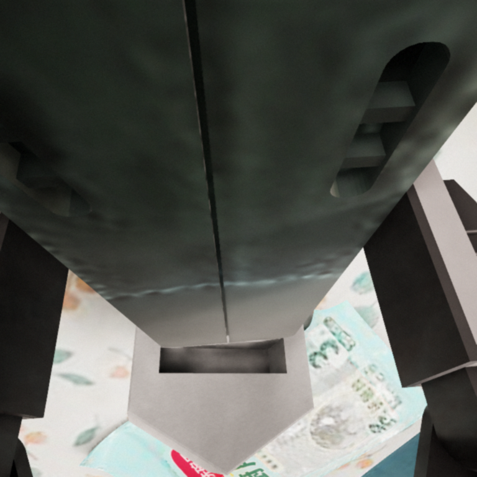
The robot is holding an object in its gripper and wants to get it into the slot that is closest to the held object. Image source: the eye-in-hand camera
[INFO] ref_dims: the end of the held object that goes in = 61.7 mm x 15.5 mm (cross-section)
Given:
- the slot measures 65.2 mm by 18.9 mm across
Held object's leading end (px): [227, 326]
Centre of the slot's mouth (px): [225, 353]
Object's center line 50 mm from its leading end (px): [224, 297]
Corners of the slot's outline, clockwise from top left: [161, 333], [283, 337], [287, 373], [158, 373]
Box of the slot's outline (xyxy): [158, 333, 287, 373]
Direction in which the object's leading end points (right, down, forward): [-0.01, 0.42, 0.91]
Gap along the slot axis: 17 mm
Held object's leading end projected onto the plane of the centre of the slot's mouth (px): [220, 336]
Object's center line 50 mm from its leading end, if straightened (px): [254, 285]
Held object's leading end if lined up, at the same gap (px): [232, 345]

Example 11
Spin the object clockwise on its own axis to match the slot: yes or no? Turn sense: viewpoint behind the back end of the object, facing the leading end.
Yes

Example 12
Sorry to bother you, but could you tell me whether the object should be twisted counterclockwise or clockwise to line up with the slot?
Clockwise

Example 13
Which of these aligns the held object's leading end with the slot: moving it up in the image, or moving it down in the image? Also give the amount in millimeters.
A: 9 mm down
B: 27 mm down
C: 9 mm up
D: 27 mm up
A

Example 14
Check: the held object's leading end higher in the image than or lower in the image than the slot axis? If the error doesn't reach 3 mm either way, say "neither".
Higher

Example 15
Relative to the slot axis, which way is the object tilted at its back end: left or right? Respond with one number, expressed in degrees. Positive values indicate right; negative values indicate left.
-13.0

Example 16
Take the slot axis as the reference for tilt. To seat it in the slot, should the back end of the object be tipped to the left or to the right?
right

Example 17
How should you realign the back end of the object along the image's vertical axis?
Tilt it up

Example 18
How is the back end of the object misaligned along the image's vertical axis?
Tilted down
